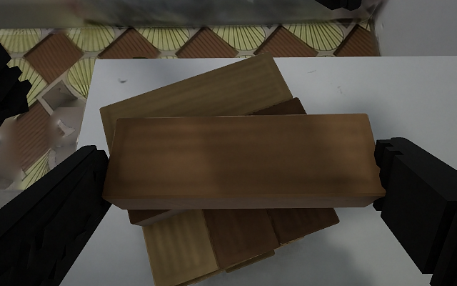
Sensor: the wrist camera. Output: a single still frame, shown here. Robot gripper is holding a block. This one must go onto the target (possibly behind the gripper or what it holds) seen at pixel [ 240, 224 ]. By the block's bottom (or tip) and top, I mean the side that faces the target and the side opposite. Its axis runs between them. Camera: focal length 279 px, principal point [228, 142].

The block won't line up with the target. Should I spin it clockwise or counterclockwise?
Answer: Spin it 19.4° counterclockwise.
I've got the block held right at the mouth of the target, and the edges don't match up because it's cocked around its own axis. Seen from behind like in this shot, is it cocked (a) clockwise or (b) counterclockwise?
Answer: a
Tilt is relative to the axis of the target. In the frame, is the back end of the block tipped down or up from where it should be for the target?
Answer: up
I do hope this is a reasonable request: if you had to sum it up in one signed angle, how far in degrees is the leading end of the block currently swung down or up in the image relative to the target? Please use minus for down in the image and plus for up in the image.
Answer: -5.1°
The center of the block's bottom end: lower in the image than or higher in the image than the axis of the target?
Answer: Higher
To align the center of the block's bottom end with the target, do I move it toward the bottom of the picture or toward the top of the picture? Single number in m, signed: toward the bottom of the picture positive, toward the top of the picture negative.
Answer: 0.0135
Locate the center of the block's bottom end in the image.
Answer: [241, 170]
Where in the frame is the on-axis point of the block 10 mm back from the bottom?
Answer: [241, 157]
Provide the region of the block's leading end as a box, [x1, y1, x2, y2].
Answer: [121, 134, 365, 210]
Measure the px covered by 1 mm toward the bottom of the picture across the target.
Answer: 3.0
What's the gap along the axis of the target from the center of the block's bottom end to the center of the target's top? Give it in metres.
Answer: Unclear when looking along the axis: roughly 0.0160 to 0.0270 m. A side view would help.
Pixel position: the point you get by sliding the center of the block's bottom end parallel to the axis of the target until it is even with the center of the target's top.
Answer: [241, 186]
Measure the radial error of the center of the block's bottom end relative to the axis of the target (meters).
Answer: 0.0135
